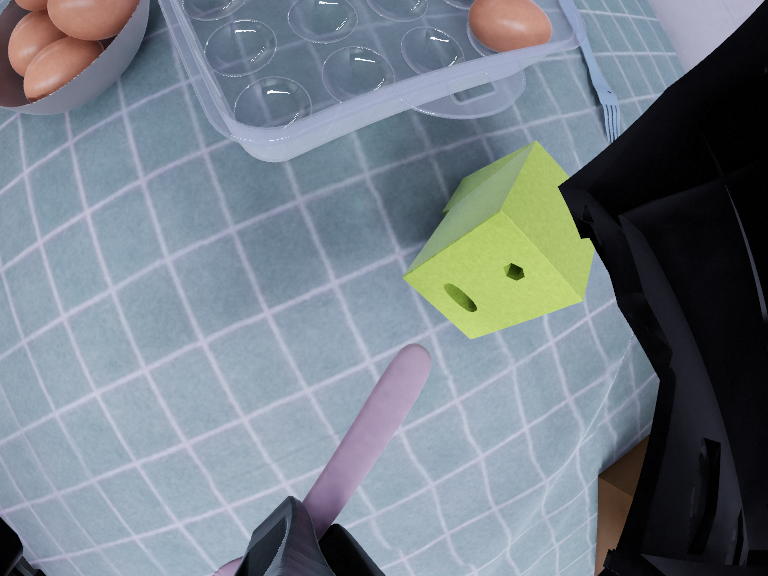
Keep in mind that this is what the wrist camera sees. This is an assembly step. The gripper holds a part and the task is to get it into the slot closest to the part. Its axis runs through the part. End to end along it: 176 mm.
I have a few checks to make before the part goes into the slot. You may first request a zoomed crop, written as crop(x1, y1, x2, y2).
crop(260, 260, 490, 490)
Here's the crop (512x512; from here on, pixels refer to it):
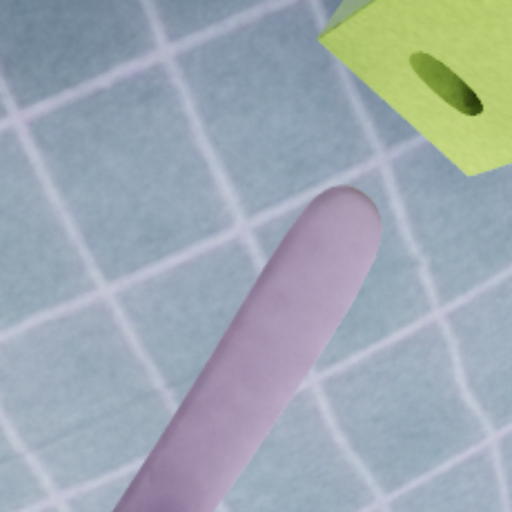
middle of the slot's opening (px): x=446, y=84
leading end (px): x=364, y=194
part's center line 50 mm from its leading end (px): x=208, y=435
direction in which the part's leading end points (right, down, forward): [0.52, -0.69, 0.50]
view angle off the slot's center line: 54°
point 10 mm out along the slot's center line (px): x=425, y=122
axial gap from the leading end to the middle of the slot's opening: 2.94 cm
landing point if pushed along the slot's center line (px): x=432, y=77
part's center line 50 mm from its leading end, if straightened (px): x=212, y=437
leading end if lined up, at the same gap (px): x=379, y=202

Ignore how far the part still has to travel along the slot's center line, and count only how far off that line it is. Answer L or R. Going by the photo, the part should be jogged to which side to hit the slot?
R

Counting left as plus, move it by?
-3.1 mm

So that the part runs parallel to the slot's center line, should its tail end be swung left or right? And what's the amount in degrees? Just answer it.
right, 1°
